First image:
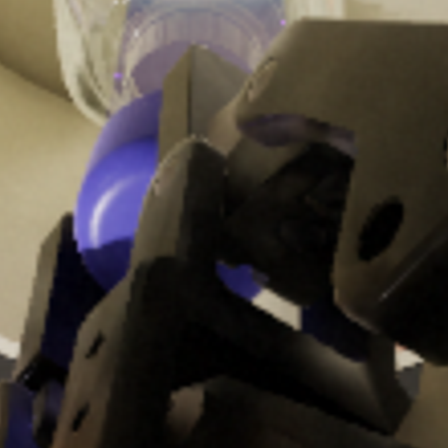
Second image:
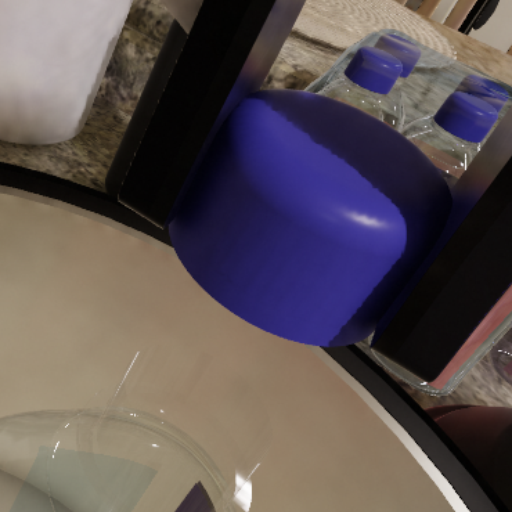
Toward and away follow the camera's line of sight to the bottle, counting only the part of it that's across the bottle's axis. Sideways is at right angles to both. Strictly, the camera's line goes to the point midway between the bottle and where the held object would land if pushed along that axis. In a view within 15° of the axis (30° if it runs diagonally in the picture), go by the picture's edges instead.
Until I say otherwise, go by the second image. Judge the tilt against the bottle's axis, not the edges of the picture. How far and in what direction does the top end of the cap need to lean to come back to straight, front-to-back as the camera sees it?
4.6° away from the camera
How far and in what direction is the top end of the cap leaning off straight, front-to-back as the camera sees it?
4.6° toward the camera
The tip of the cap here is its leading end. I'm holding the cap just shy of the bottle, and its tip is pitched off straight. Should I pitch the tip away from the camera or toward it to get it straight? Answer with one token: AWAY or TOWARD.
TOWARD
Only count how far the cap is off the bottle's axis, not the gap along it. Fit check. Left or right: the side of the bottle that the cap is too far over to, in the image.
Left
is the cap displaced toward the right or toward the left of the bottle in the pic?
toward the left
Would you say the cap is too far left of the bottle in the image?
Yes
